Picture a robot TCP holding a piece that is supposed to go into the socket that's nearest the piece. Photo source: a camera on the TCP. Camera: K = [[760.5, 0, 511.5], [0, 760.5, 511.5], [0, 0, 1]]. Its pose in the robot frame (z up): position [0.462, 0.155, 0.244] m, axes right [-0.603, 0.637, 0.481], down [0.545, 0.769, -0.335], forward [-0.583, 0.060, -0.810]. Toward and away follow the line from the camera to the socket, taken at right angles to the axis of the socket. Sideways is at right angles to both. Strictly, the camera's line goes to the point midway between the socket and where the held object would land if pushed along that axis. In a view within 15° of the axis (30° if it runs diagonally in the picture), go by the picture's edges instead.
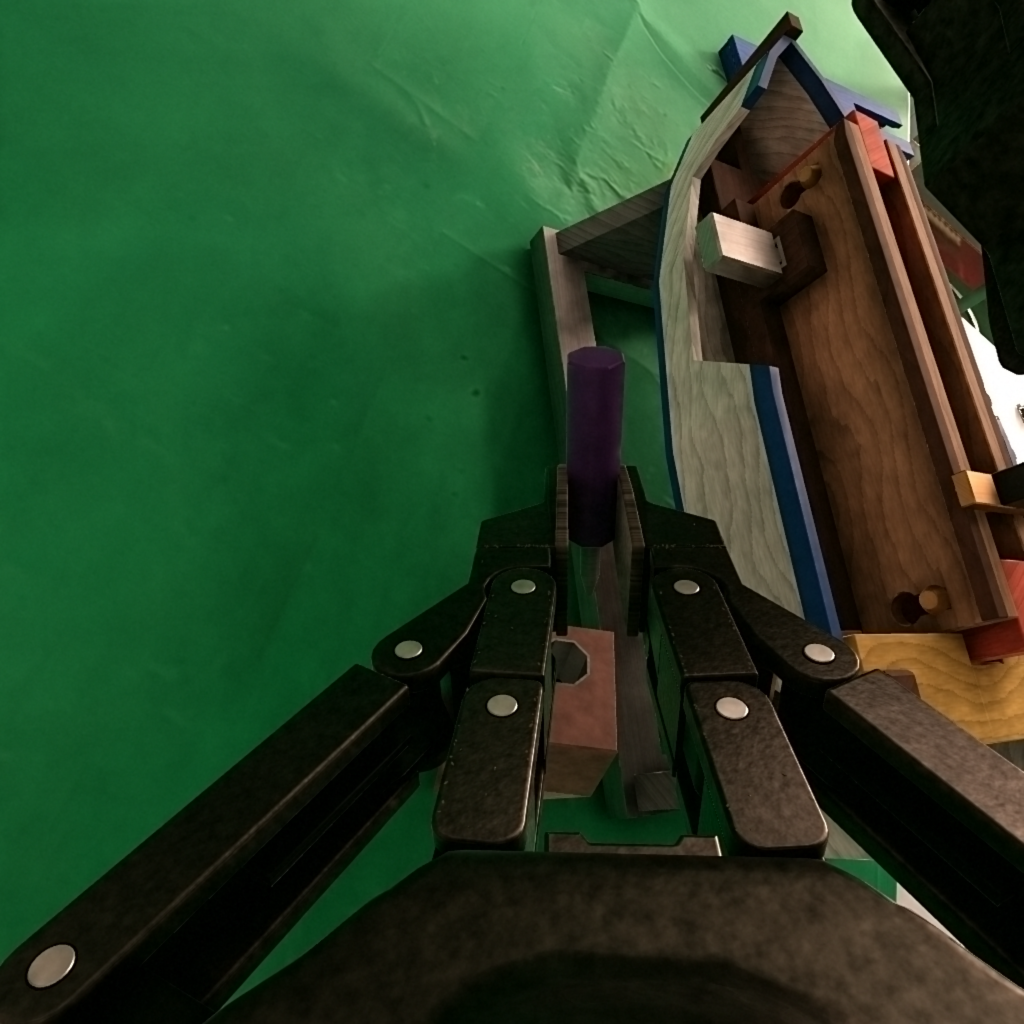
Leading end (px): (589, 593)
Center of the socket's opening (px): (564, 661)
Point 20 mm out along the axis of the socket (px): (579, 621)
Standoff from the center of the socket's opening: 31.5 mm
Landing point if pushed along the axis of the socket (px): (563, 660)
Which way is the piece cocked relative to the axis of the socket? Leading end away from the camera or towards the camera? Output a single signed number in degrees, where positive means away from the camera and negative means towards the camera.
-12
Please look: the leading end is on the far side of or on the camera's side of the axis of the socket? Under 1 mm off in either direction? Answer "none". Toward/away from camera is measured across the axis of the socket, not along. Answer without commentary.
none
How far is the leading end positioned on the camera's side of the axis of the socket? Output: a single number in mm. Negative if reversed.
-0.3
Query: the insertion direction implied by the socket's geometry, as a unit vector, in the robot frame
[0.00, 0.45, -0.89]
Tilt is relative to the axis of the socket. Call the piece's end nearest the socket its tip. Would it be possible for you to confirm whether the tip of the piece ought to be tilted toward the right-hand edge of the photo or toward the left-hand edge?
It ought to be tilted toward the left-hand edge.
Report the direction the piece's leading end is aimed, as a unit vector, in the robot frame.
[0.11, 0.70, -0.71]
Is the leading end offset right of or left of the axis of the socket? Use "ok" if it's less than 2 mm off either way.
ok
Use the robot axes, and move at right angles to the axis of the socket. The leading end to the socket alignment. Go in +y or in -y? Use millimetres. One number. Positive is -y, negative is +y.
-0.3
